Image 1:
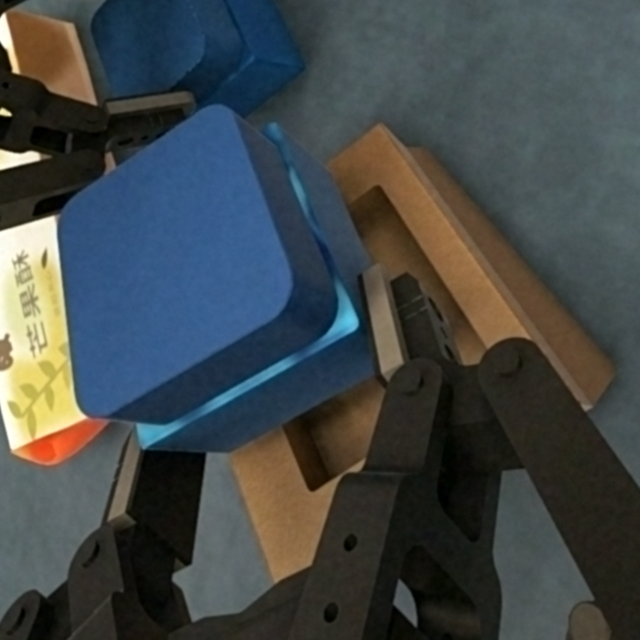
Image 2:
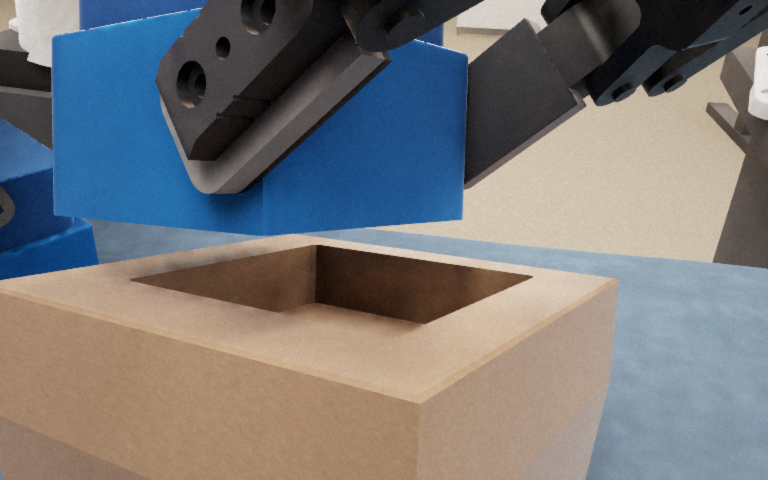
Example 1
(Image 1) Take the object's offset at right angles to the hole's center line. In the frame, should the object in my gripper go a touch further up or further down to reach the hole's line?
down

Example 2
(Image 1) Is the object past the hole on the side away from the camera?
Yes

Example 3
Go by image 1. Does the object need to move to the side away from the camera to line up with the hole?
No

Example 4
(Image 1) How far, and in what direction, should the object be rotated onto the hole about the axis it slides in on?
5 degrees counterclockwise

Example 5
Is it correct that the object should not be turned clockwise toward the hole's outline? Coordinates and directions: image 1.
Yes

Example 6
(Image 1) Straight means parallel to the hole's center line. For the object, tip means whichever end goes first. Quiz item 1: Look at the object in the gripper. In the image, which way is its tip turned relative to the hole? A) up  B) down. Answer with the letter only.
B

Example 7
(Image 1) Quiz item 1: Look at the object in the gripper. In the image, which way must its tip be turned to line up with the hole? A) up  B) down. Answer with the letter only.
A
